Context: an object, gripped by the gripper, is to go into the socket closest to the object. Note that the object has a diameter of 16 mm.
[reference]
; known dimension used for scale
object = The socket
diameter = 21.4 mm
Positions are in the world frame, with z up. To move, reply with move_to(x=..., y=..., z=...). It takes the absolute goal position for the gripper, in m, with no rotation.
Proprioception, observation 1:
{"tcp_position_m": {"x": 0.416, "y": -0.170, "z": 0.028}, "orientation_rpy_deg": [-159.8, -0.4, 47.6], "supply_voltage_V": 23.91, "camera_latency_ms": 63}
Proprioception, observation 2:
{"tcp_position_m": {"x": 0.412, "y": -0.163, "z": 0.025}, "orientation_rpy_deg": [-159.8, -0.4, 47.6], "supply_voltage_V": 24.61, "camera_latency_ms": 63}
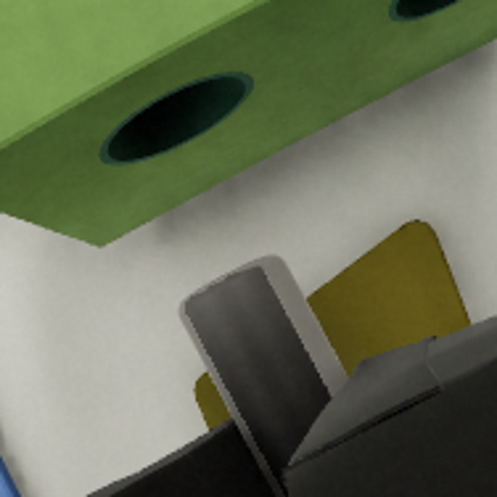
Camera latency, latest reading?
63 ms

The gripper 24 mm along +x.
move_to(x=0.436, y=-0.163, z=0.025)

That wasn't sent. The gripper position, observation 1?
{"x": 0.416, "y": -0.170, "z": 0.028}
